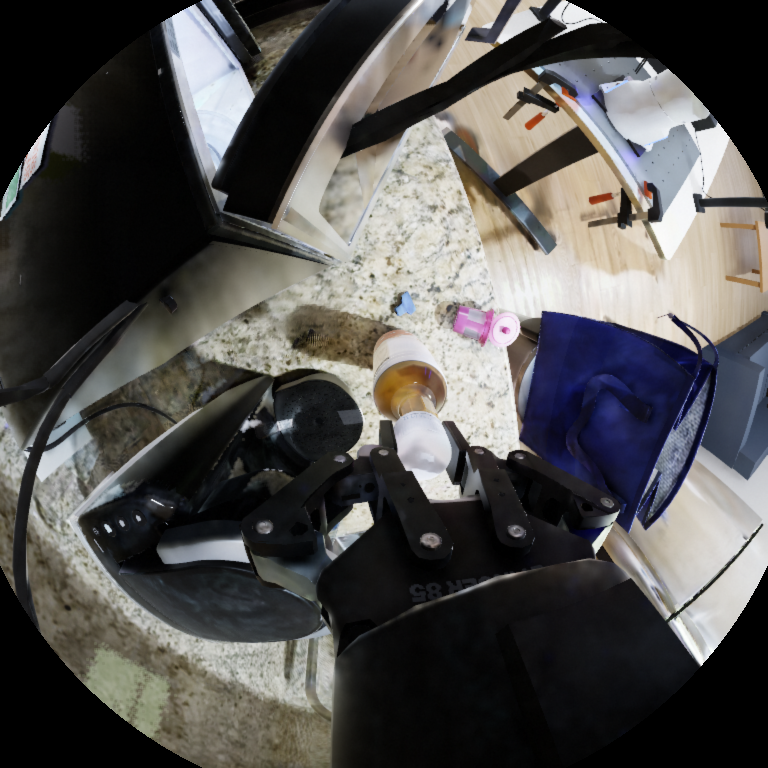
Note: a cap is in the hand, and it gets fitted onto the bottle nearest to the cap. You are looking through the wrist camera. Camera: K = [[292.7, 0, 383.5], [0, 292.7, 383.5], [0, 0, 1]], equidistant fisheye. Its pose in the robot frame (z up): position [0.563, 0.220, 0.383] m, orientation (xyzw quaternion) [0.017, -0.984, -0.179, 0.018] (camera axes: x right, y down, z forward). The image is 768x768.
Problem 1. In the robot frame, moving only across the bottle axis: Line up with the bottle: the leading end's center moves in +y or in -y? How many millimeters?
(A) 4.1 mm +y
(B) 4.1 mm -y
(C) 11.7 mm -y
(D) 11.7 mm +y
D
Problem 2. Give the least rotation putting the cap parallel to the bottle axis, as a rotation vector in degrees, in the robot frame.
[-5, -3, 0]
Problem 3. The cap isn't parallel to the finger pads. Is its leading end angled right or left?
Right
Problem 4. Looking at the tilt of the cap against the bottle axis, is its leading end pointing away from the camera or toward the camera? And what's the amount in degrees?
6 degrees away
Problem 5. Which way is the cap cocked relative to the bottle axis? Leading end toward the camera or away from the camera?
Away
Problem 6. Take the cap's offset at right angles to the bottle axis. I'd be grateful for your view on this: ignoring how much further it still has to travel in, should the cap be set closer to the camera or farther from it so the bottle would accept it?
farther
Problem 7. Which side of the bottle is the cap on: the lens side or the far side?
the lens side
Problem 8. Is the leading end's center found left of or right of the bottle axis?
Left
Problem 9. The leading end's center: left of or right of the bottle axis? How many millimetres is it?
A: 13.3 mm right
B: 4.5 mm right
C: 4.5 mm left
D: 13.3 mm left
C
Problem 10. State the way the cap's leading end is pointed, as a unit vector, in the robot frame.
[-0.05, 0.09, -0.99]
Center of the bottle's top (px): x=422, y=424
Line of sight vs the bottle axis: 30 degrees
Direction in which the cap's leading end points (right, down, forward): [0.02, -0.26, 0.96]
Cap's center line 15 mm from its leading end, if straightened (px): x=421, y=450
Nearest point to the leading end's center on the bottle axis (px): x=430, y=452
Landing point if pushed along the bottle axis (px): x=411, y=409
